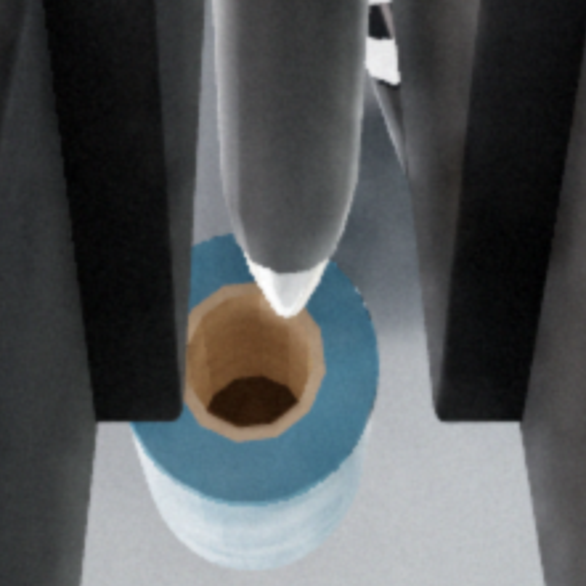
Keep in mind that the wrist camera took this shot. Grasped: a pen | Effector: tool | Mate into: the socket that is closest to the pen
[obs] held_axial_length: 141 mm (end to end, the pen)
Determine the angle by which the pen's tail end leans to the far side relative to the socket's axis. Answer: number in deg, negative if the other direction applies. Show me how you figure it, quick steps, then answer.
If it were straight, the pen would be seen about 17° from end-on
It's seen about 27° from end-on
Its tail end leans 27 - 17 = 10° to the far side, so its leading end points to the near side
Answer: 10
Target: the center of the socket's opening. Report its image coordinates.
(249, 358)
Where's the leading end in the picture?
(287, 305)
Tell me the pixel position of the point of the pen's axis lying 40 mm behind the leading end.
(290, 27)
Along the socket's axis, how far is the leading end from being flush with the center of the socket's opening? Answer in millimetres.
15.8 mm
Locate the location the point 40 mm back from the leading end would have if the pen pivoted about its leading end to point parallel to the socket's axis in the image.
(288, 113)
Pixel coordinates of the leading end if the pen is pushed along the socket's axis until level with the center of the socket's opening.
(287, 358)
